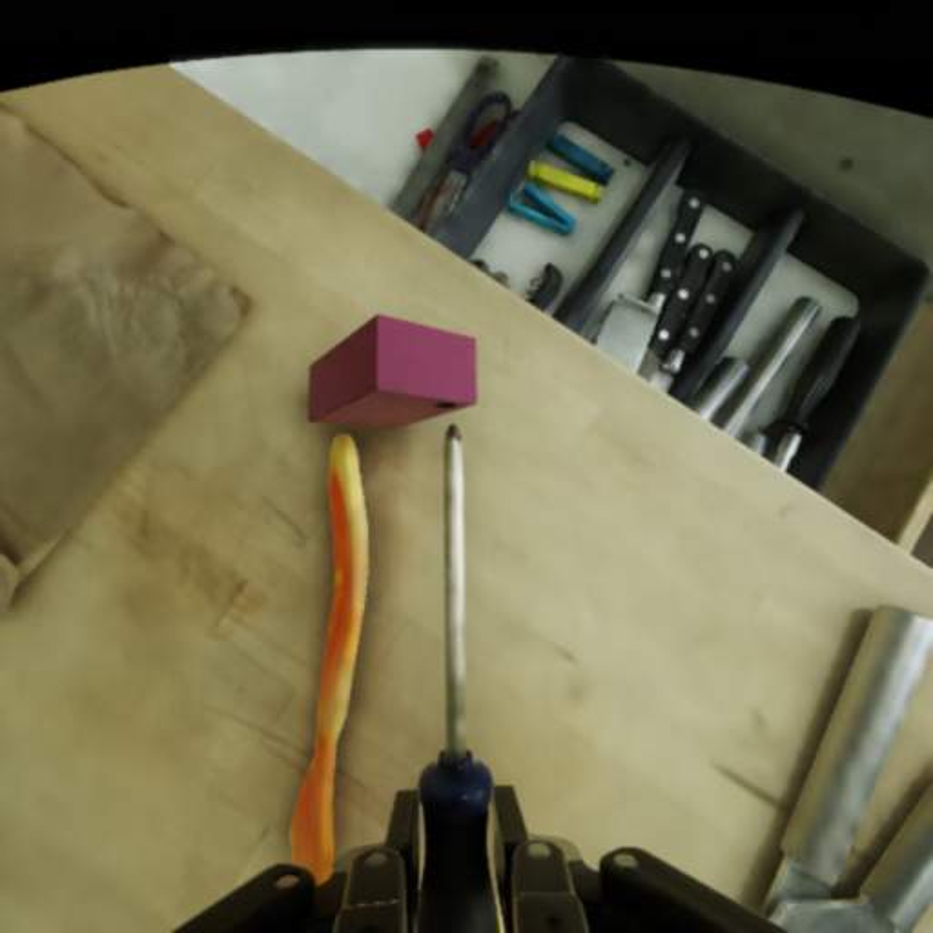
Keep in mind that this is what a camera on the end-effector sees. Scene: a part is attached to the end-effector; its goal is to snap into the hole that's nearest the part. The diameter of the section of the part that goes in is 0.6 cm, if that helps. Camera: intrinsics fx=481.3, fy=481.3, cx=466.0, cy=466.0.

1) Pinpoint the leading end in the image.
(452, 424)
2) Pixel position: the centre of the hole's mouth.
(446, 405)
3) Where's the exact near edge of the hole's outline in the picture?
(445, 403)
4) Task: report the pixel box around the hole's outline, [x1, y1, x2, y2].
[435, 403, 457, 407]
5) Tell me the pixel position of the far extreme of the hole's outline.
(446, 407)
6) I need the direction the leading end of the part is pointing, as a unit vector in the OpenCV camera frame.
[-0.01, -1.00, 0.09]
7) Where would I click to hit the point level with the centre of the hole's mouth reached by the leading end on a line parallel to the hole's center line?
(452, 403)
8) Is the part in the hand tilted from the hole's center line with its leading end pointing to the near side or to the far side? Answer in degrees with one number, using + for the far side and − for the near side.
-0.2
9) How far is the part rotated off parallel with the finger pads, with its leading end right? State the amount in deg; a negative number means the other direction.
0.2
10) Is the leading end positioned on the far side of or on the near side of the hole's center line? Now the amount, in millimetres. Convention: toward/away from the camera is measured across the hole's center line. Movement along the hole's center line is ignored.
Hard to tell from this view: probably between 6.0 mm to the near side and 6.0 mm to the far side. I'd look again from closer, or from another side.
